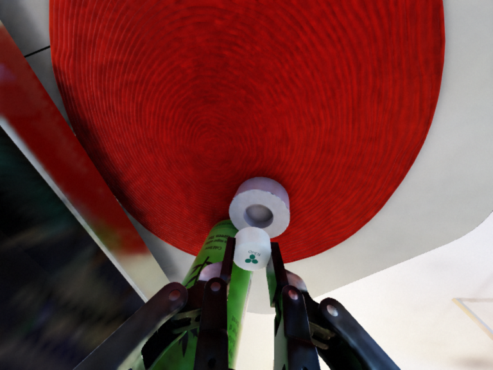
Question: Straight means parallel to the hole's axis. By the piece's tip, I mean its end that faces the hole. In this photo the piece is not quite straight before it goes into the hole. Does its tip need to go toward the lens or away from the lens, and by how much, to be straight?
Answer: Toward the lens, 5.3°
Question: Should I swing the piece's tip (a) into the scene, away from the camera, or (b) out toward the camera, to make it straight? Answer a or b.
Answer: b
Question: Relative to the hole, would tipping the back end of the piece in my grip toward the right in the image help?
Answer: No
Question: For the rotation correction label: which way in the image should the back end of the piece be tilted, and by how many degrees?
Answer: Left, 9.8°
